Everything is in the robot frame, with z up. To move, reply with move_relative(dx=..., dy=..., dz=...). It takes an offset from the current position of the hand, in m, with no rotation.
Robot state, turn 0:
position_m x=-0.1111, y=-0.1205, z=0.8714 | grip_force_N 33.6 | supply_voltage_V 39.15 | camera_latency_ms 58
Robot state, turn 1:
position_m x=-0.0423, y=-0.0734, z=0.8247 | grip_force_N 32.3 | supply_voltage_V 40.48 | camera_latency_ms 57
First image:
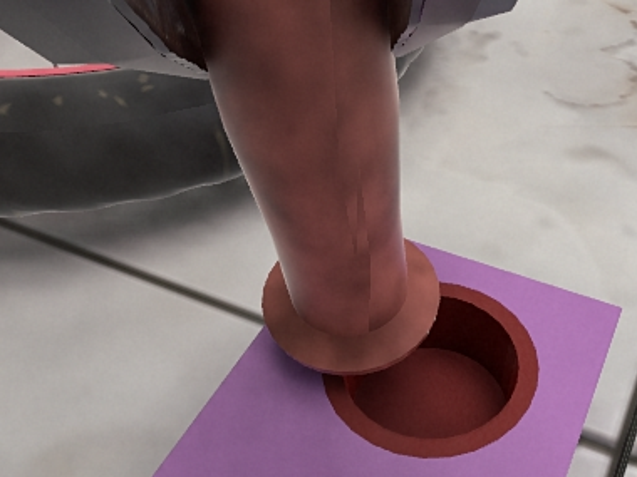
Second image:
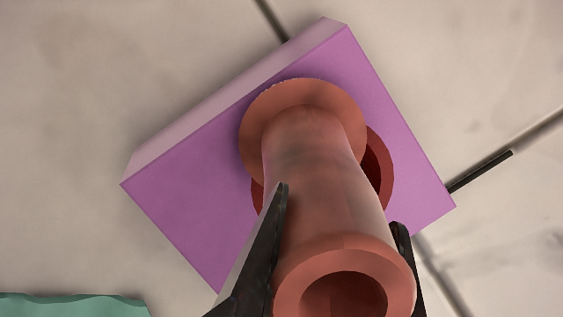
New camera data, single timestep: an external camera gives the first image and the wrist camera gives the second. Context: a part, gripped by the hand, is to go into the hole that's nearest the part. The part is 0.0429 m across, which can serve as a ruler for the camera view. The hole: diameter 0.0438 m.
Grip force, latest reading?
32.3 N
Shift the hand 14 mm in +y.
move_relative(dx=0.0000, dy=0.0140, dz=0.0000)
